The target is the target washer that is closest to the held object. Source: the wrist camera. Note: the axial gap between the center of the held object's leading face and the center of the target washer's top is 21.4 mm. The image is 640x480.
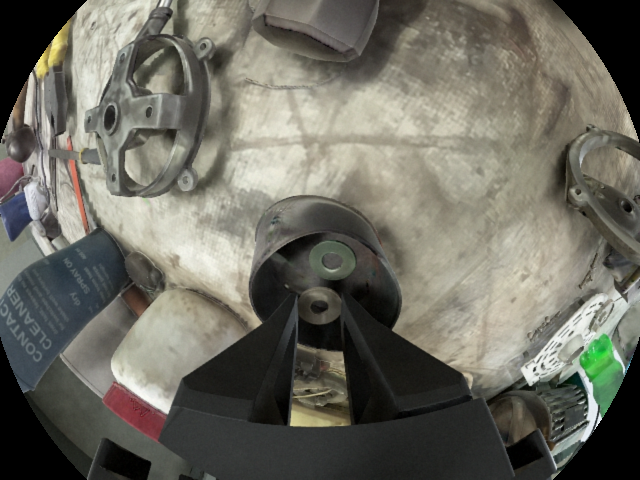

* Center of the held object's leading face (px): [319, 305]
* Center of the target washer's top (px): [332, 261]
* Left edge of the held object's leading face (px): [296, 302]
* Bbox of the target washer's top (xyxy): [308, 240, 356, 280]
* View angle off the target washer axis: 35°
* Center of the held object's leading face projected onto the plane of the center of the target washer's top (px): [324, 279]
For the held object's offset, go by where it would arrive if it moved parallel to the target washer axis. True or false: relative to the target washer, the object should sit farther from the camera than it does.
False
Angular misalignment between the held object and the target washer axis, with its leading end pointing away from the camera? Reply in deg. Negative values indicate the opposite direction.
9
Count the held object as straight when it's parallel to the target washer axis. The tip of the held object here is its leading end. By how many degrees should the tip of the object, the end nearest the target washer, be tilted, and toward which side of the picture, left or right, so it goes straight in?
8° to the right
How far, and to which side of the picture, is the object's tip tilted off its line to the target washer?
8° to the left
